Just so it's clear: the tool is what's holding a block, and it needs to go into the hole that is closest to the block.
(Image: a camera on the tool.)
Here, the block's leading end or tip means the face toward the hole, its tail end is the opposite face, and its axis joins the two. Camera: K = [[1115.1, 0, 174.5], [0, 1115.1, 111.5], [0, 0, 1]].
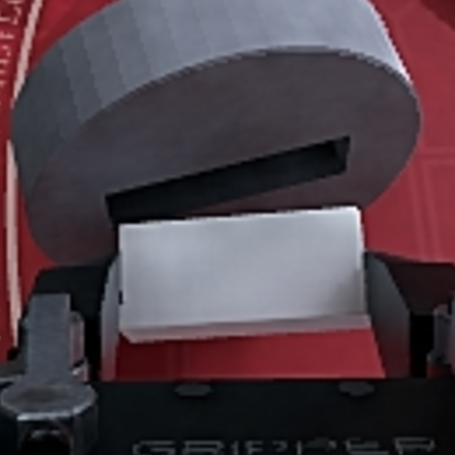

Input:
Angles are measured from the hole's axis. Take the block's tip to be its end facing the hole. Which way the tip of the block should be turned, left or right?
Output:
It should be turned to the left.
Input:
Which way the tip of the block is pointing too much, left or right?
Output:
It points too much to the right.
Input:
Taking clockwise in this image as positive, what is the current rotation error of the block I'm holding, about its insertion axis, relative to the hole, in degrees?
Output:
-10°
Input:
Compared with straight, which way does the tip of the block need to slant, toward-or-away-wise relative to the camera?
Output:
Away from the camera
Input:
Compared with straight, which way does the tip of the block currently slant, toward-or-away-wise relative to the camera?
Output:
Toward the camera
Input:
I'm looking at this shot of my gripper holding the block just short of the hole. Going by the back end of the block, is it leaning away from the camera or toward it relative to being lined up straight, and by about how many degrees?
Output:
Away from the camera, 8°
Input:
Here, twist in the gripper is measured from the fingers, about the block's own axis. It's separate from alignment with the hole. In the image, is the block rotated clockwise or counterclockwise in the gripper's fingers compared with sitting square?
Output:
counterclockwise
